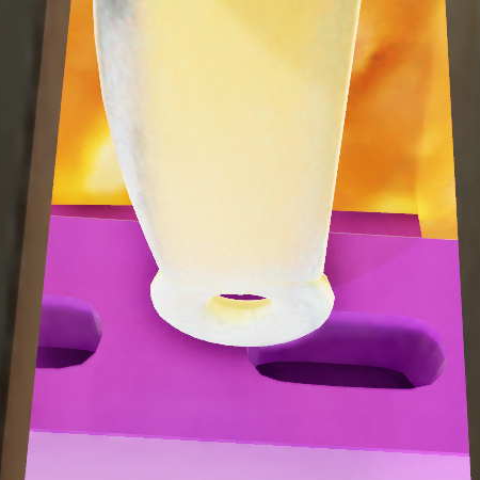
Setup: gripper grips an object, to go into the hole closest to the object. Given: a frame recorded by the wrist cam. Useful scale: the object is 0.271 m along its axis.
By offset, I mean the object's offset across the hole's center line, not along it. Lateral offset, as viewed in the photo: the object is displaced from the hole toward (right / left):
Left

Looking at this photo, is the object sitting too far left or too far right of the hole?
It's sitting too far left.

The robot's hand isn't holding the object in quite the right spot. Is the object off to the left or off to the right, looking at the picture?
It's off to the left.

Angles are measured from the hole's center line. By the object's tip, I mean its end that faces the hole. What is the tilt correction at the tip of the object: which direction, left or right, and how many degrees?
Left, 2°

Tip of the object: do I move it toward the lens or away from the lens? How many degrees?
Away from the lens, 8°

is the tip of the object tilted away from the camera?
no

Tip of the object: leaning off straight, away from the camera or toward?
Toward
